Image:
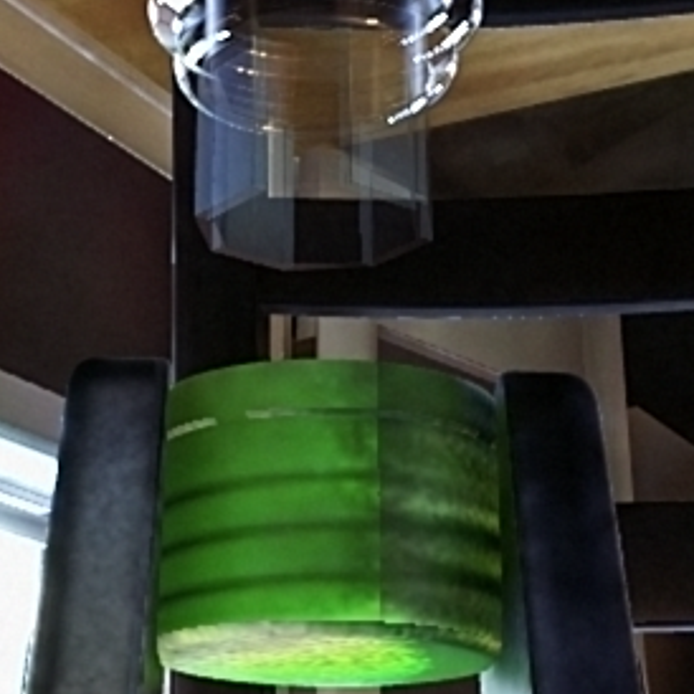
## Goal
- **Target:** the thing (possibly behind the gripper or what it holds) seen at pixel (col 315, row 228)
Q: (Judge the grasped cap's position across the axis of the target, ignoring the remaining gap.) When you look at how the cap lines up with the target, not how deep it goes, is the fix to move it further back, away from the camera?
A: Yes

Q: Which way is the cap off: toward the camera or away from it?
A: Toward the camera, 11.2 mm.

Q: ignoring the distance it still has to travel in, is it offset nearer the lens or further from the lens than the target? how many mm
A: nearer the lens, 11.2 mm
